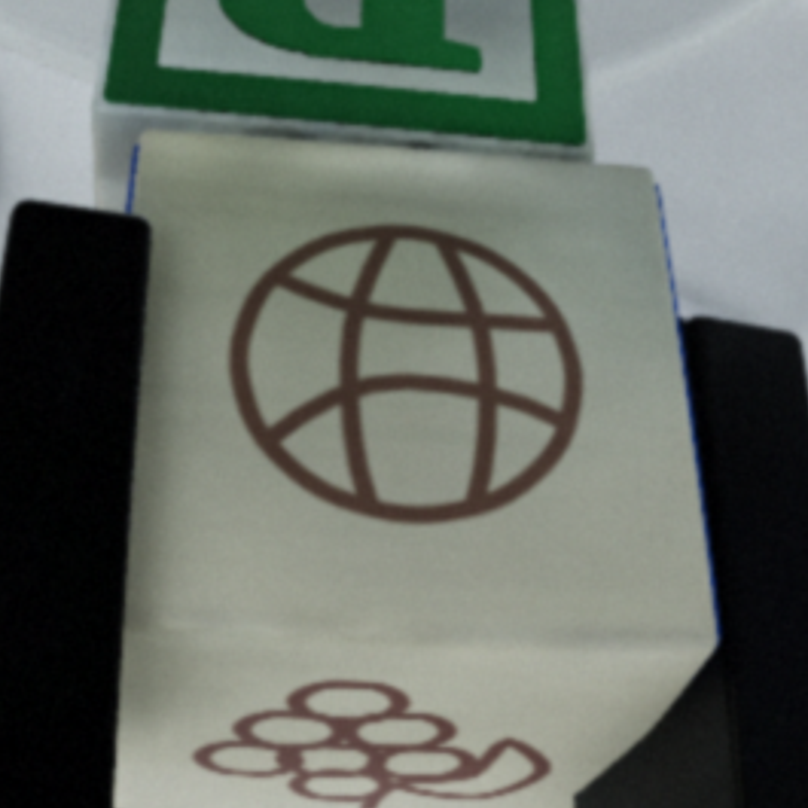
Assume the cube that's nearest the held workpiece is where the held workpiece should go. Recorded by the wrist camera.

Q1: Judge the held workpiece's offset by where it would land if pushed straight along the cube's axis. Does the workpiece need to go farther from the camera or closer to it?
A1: Farther from the camera, by 2 mm.

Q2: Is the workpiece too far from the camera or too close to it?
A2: Too close to the camera, by 2 mm.

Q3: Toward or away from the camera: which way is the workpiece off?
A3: Toward the camera

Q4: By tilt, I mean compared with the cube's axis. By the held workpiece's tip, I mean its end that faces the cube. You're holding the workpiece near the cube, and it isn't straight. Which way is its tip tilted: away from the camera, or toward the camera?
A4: away

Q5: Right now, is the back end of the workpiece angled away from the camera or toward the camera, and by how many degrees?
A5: Toward the camera, 5 degrees

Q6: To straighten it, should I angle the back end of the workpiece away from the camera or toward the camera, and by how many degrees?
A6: Away from the camera, 5 degrees

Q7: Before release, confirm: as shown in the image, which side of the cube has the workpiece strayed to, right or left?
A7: Right

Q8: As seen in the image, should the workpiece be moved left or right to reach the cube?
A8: Left

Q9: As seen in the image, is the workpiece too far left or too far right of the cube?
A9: Too far right

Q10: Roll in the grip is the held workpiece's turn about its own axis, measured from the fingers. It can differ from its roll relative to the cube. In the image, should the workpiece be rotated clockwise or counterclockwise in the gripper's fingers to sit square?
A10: clockwise
